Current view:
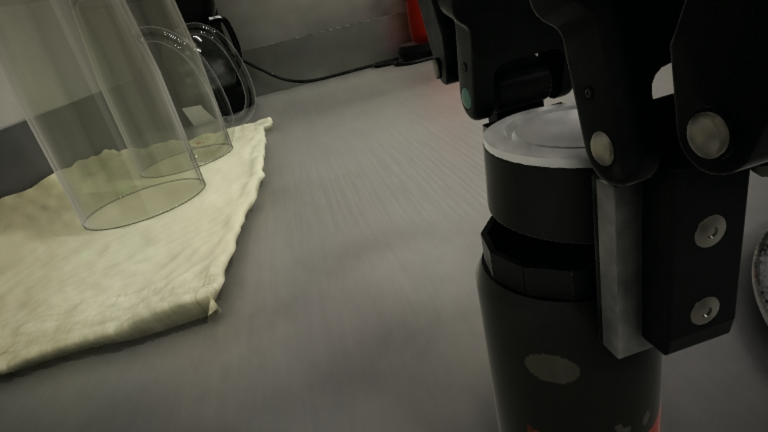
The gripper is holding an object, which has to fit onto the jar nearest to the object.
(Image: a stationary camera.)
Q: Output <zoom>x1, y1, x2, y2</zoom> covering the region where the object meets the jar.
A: <zoom>388, 20, 768, 400</zoom>
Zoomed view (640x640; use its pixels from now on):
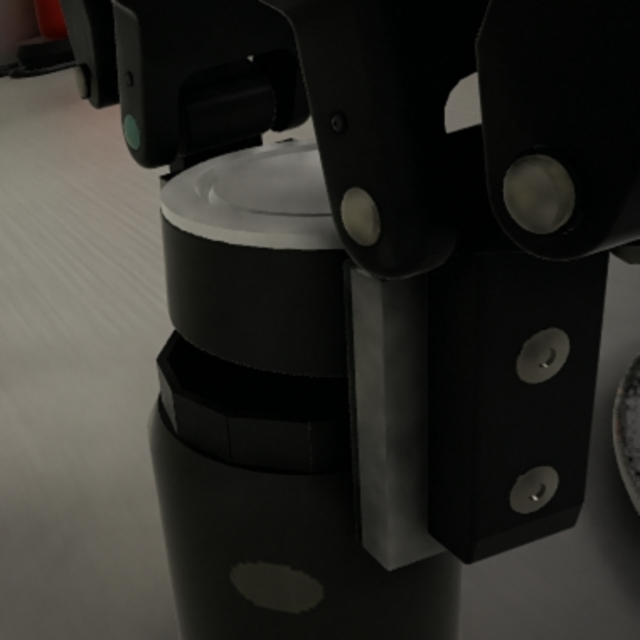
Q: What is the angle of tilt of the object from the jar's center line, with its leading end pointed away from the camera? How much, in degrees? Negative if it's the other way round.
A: -1.4
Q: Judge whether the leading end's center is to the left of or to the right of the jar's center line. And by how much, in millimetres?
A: right, 4.9 mm
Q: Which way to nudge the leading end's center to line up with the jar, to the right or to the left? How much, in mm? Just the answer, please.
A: left, 4.9 mm
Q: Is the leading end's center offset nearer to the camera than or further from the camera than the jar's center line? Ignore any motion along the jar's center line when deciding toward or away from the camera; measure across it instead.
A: further
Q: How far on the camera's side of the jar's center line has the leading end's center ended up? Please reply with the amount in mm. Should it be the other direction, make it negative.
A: -2.8
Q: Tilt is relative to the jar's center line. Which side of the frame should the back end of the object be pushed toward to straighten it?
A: Left
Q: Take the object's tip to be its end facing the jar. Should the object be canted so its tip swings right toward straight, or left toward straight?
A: Right
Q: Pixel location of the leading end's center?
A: (329, 301)
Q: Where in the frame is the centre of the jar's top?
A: (292, 348)
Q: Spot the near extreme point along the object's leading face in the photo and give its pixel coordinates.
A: (338, 378)
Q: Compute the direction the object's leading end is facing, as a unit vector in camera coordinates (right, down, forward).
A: [0.16, 0.90, 0.41]
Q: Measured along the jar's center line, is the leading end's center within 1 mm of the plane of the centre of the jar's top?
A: no
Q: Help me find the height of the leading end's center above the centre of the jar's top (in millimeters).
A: 5.3 mm
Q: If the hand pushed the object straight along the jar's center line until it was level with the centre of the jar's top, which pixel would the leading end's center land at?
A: (331, 336)
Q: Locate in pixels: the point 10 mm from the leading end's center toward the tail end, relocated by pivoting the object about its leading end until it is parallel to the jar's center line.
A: (326, 229)
